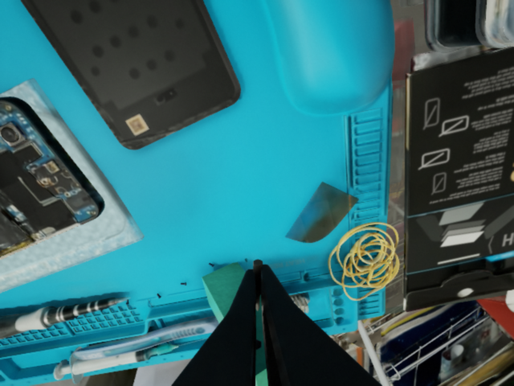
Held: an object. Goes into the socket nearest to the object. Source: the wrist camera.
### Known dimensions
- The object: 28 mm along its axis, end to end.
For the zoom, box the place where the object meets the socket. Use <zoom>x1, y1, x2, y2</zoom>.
<zoom>210, 216, 380, 386</zoom>
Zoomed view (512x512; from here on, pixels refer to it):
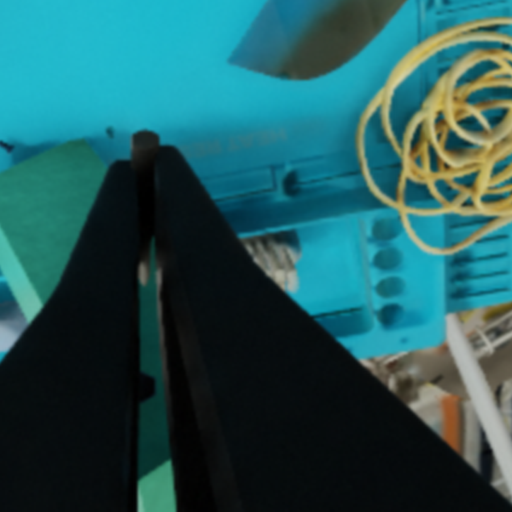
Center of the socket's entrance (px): (141, 387)
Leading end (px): (144, 283)
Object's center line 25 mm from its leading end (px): (145, 152)
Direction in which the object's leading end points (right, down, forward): [-0.01, 0.89, 0.45]
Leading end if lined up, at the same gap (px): (116, 251)
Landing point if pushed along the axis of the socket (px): (166, 421)

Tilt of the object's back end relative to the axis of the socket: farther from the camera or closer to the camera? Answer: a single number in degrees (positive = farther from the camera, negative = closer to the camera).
-1

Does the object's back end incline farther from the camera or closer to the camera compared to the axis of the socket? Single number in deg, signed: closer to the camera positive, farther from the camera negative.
1

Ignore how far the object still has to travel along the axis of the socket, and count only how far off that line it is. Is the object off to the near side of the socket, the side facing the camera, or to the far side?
near

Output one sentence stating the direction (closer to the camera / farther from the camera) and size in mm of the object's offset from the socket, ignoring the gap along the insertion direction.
The object is 6.8 mm closer to the camera.

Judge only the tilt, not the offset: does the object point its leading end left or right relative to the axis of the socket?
Left

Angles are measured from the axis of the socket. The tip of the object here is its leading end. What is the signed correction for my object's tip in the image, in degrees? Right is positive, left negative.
7°

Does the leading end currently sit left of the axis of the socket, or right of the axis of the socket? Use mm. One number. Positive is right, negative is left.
3.2

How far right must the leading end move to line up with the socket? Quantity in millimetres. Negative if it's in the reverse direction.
-3.2
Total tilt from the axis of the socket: 7°
